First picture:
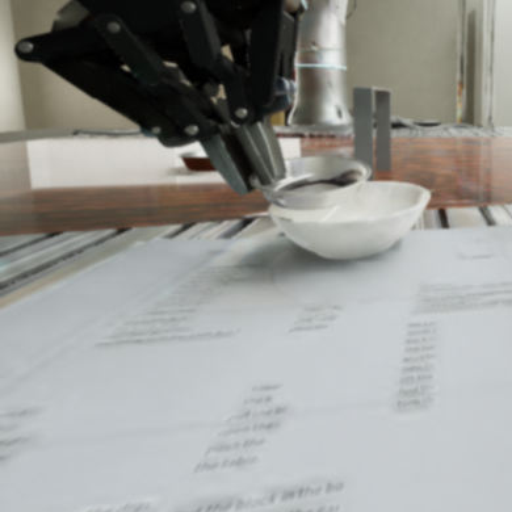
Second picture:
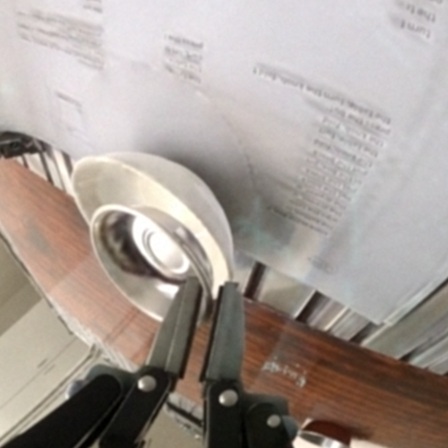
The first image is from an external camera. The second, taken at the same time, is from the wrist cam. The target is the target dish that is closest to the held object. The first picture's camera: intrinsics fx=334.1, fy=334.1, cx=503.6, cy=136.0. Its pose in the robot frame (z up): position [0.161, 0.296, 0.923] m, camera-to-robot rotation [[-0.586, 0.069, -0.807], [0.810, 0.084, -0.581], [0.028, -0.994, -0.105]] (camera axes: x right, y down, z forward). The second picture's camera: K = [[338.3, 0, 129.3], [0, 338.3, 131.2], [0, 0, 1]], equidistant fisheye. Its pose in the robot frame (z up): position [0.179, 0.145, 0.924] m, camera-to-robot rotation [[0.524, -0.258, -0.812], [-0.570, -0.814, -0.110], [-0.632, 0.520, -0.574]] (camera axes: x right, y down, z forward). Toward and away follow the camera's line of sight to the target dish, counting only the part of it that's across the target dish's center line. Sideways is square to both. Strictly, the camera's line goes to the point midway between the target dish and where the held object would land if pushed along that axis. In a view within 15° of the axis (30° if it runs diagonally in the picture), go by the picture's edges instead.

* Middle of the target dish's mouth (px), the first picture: [356, 198]
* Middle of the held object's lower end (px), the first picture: [315, 194]
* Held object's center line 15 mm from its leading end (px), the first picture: [314, 172]
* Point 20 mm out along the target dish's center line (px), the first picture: [355, 170]
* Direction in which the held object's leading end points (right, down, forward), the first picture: [-0.12, 0.96, 0.25]
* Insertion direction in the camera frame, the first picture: [-0.03, 0.99, 0.10]
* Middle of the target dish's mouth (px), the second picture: [142, 237]
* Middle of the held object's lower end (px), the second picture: [167, 251]
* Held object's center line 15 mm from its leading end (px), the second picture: [144, 272]
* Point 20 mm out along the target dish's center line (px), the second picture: [116, 264]
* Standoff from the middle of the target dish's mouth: 7.7 mm
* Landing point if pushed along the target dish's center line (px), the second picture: [177, 239]
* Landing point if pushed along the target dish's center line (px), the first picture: [315, 206]

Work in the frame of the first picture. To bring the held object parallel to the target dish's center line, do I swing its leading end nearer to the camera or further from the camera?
Nearer

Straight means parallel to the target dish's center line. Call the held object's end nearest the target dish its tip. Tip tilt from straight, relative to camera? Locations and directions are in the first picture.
10° away from the camera.

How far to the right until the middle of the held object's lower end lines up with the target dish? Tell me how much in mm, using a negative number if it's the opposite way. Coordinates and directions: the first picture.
24.2

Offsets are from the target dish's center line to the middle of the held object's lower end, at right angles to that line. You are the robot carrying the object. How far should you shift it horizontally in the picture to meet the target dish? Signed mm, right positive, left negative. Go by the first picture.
+24.2 mm

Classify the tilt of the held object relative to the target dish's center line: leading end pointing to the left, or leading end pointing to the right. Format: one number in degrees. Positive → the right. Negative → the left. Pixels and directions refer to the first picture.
-1

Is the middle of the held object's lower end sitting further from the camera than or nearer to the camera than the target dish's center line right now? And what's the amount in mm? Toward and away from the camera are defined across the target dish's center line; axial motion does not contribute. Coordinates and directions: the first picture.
Nearer, 10.8 mm

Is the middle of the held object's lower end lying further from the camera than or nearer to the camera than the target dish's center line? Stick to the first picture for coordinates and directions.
Nearer
